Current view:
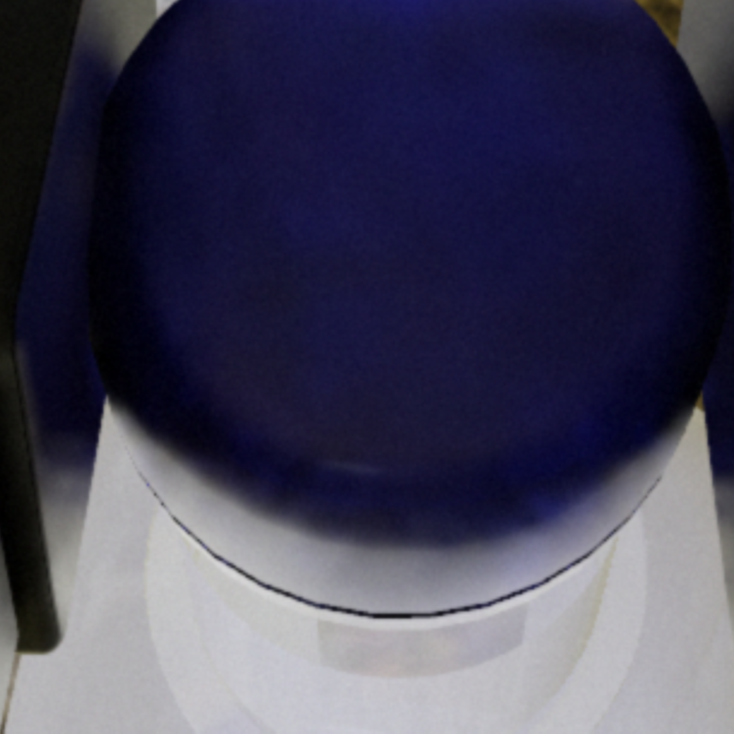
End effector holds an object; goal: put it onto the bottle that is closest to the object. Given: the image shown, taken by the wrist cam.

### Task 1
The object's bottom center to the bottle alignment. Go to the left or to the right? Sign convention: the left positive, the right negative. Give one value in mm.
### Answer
0.0
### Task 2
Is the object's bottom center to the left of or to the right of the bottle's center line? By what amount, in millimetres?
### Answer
0.0 mm
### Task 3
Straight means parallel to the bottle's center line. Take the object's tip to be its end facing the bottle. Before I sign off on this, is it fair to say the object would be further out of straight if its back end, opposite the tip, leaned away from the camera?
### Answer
No
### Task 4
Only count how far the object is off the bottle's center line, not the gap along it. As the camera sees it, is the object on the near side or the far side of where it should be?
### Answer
the far side
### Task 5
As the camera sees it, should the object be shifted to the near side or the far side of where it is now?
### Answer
the near side
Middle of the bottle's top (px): (399, 436)
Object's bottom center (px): (402, 325)
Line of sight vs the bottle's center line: 23°
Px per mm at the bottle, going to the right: 17.9
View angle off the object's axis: 19°
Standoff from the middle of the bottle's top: 8.5 mm
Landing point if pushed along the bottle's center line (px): (400, 394)
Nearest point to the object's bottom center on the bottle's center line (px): (401, 369)
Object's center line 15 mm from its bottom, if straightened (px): (406, 179)
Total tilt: 8°
